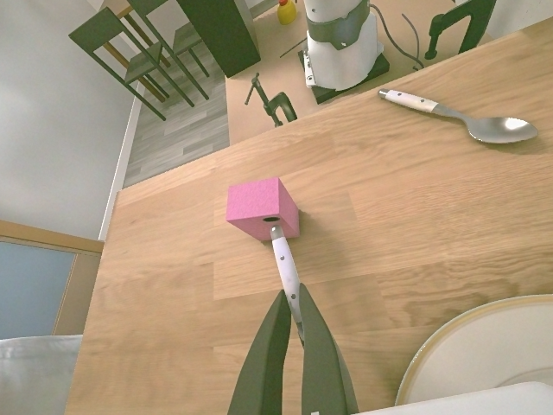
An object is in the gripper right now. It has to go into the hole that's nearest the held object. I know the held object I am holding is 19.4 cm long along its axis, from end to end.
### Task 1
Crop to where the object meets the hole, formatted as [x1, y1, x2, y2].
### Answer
[220, 190, 320, 290]
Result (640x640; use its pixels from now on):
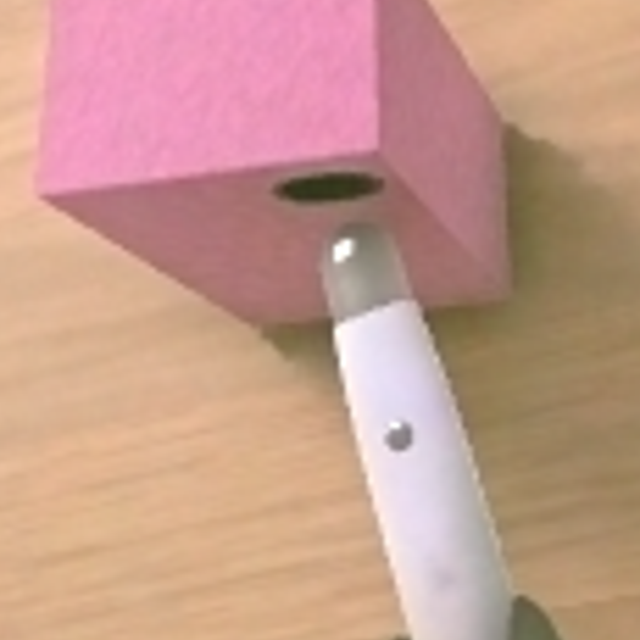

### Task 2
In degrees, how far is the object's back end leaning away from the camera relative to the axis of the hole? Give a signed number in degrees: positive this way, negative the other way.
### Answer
-1

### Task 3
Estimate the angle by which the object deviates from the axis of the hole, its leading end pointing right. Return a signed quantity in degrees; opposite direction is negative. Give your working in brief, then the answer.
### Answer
Leading end at [348, 223]
50 mm back along its center line: [446, 555]
If it were straight, that would be at [350, 571]
The difference has a component of 96.4 px right
At about 7.32 px/mm, that's 96.4 / 7.32 = 13.2 mm
Its back end leans asin(13.2 / 50) = 15° that way, so its leading end points left
Answer: -15
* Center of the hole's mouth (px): [328, 188]
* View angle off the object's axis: 70°
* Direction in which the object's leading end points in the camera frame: [-0.27, -0.87, 0.41]
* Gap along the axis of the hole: 5.0 mm
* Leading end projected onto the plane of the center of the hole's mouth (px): [348, 193]
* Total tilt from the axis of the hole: 15°
